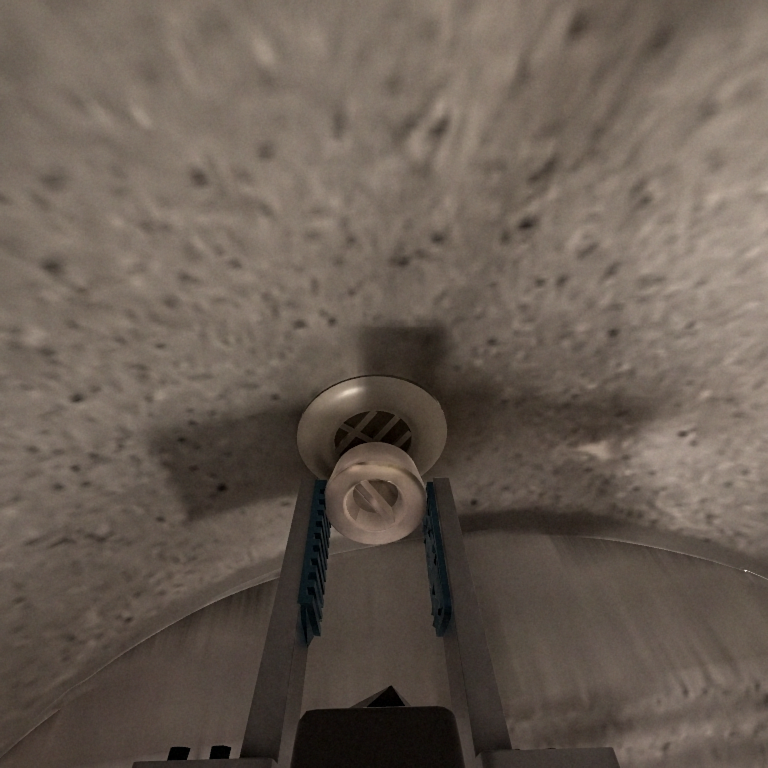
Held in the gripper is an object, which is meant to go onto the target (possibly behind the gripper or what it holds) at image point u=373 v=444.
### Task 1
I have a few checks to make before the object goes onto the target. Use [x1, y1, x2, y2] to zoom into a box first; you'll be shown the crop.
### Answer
[240, 350, 490, 600]
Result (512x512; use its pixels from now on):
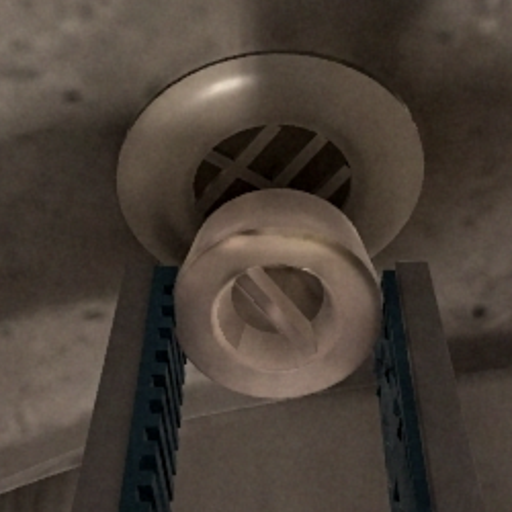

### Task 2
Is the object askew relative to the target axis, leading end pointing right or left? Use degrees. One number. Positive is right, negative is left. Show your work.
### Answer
Leading end at [277, 260]
10 mm back along its center line: [277, 295]
If it were straight, that would be at [281, 303]
The difference has a component of 3.5 px left
At about 5.73 px/mm, that's 3.5 / 5.73 = 0.6 mm
Its back end leans asin(0.6 / 10) = 3° that way, so its leading end points right
=> 3

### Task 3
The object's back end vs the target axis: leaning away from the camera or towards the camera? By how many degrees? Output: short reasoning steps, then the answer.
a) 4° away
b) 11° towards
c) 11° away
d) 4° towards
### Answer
If it were straight, the object would be seen about 46° from end-on
It's seen about 35° from end-on
Its back end leans 46 - 35 = 11° towards the camera, so its leading end points away from the camera
=> b

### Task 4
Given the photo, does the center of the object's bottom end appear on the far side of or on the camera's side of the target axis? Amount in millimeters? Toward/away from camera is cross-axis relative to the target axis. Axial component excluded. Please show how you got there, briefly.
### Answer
Leading end at [277, 260], target at [273, 192]
Gap along the axis ≈ 7.1 mm
Pushed straight on, it lands at [275, 233]
Its miss has a component of 41.1 px away from the camera
Scale that way ≈ 3.91 px/mm
Offset = 41.1 / 3.91 = 10.5 mm
=> 10.5 mm to the far side
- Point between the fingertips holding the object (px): [277, 306]
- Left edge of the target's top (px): [128, 207]
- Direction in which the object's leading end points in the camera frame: [-0.02, -0.36, 0.93]
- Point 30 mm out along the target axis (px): [286, 322]
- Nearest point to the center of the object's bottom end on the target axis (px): [276, 219]
